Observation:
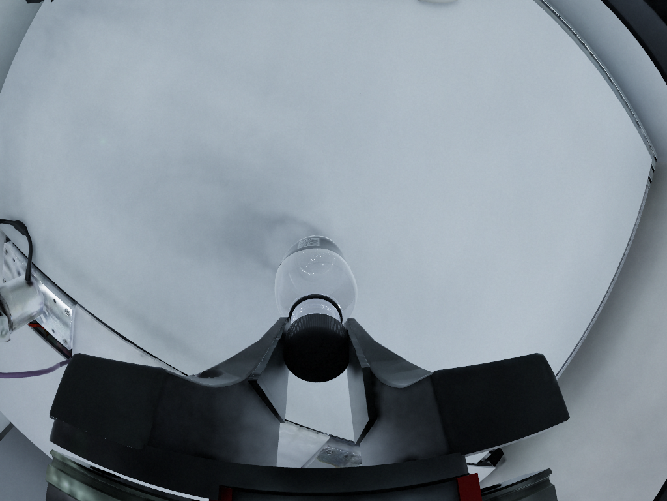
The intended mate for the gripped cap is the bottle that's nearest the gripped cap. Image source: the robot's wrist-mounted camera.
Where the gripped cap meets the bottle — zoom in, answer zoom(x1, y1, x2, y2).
zoom(270, 270, 370, 370)
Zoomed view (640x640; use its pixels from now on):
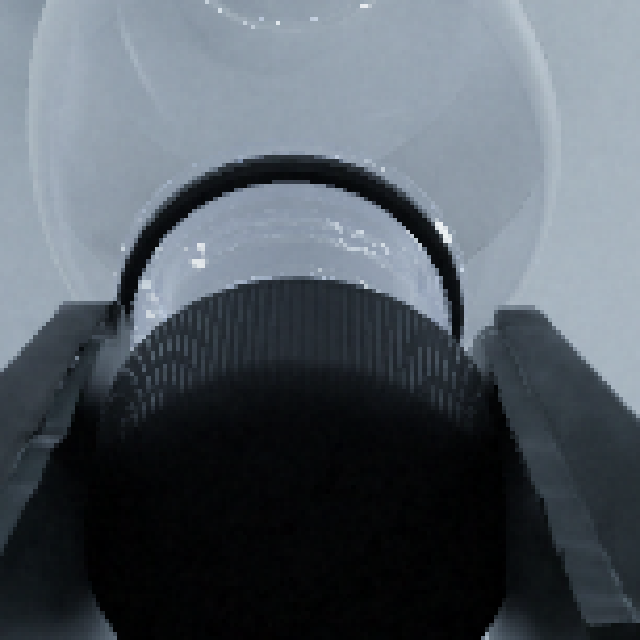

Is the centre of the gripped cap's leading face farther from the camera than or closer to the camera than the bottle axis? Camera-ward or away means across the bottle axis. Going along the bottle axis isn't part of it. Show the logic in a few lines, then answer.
Leading end at (300, 457), bottle at (291, 399)
Gap along the axis ≈ 14.4 mm
Pushed straight on, it lands at (298, 365)
Its miss has a component of 34.1 px closer to the camera
Scale that way ≈ 10.72 px/mm
Offset = 34.1 / 10.72 = 3.2 mm
Answer: Closer

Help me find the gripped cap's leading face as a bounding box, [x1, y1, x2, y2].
[97, 276, 502, 618]

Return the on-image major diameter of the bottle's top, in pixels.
305 px

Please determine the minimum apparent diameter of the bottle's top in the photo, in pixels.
261 px

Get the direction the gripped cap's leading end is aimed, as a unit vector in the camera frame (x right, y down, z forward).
[-0.04, -0.23, 0.97]

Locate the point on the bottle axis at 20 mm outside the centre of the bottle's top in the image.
(294, 533)

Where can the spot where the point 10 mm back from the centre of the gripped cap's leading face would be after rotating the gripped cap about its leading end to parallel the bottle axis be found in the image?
(302, 530)
